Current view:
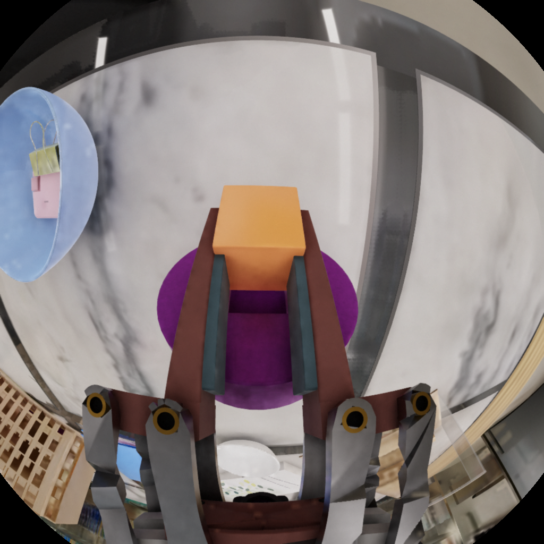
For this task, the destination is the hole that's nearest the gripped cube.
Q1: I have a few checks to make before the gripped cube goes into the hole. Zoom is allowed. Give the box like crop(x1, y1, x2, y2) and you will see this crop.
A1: crop(170, 160, 380, 370)
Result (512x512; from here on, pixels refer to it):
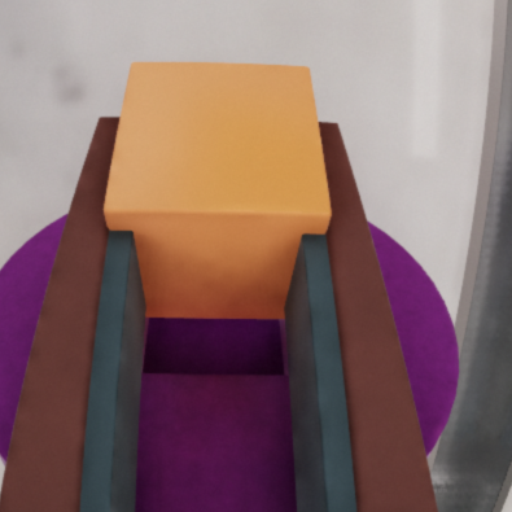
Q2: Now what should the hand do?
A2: Swing the gripped cube's rear end 16.3° away from the camera, pivoting on its leading end. Then push it straight in.
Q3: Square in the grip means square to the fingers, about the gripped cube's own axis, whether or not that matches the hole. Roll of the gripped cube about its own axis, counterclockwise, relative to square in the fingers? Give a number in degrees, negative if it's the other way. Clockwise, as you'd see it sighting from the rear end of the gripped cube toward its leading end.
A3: -0.3
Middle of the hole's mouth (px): (214, 309)
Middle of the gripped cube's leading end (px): (215, 243)
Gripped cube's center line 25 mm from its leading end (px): (218, 137)
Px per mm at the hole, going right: 5.3
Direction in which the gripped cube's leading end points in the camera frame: [-0.06, 0.54, 0.84]
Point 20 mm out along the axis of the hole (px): (215, 224)
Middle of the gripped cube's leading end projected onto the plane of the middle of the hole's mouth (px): (214, 308)
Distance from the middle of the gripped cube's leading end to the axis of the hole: 0.1 mm
